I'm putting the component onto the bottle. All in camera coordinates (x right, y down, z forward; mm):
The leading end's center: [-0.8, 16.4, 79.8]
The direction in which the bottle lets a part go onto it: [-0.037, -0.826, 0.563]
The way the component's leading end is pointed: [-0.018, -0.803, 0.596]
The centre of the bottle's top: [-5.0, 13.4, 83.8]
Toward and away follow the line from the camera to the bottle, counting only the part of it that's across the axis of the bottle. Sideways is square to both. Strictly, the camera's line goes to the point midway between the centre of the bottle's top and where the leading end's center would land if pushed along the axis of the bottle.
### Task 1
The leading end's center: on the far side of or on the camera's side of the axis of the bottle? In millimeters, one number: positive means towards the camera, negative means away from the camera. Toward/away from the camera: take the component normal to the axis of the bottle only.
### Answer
1.7
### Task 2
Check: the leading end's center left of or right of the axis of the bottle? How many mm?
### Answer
4.0 mm right
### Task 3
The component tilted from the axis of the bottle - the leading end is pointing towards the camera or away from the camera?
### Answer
away
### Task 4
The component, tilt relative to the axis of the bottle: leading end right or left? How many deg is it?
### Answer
1° right
